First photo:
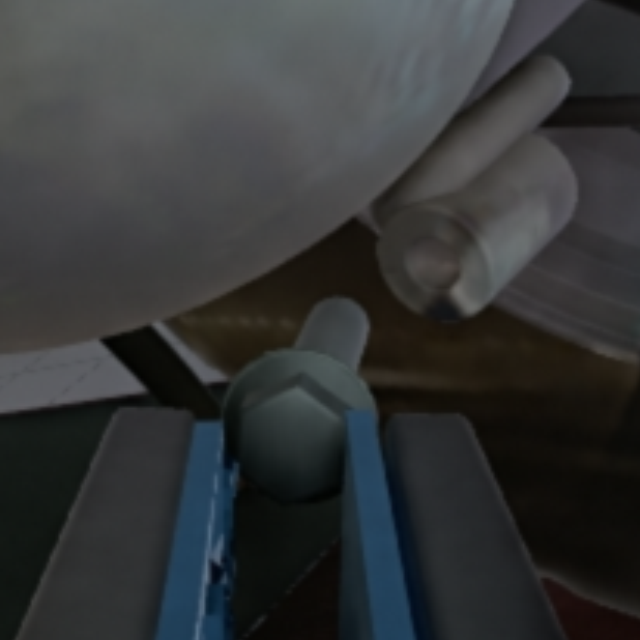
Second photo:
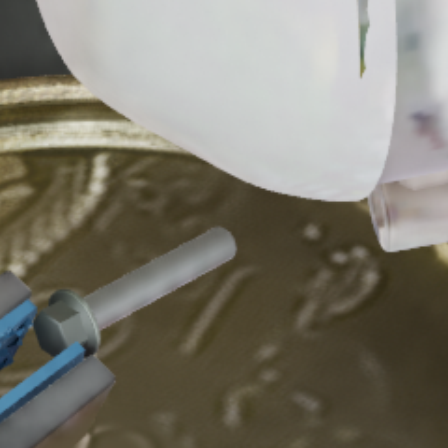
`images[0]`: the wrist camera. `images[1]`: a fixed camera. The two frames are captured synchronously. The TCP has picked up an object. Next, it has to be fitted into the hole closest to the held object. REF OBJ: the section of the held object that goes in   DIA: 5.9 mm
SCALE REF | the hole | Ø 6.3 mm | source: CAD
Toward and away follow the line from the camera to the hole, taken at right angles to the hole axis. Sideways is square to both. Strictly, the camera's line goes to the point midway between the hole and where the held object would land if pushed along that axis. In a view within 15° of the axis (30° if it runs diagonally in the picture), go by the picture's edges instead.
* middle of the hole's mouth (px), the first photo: (432, 265)
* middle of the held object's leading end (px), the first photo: (338, 325)
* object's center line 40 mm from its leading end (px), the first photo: (289, 449)
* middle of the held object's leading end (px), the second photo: (226, 241)
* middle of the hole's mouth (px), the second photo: (377, 209)
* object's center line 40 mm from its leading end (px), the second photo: (48, 337)
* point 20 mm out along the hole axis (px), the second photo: (266, 231)
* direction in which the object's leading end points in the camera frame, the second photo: [0.73, -0.40, 0.56]
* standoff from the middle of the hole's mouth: 29 mm
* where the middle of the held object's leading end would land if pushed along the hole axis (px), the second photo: (388, 210)
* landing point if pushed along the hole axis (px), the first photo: (464, 210)
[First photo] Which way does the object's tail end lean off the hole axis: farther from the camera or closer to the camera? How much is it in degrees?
closer, 29°
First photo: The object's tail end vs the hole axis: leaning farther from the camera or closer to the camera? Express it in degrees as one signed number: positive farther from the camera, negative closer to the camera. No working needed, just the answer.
-29
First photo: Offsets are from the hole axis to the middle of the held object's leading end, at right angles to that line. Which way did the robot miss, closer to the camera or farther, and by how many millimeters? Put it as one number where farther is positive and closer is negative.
-9 mm
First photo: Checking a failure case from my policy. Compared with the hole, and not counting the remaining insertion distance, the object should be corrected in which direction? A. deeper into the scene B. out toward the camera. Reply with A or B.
A
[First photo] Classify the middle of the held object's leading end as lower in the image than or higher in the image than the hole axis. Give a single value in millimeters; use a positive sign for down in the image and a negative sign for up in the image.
-2
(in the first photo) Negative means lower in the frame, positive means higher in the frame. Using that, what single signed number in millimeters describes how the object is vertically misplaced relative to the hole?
+2 mm
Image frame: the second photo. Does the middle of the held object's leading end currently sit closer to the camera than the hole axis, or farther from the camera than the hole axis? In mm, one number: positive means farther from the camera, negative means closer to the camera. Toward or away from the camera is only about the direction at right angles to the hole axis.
-9
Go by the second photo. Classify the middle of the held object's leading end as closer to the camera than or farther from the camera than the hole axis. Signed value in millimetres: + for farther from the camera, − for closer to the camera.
-9
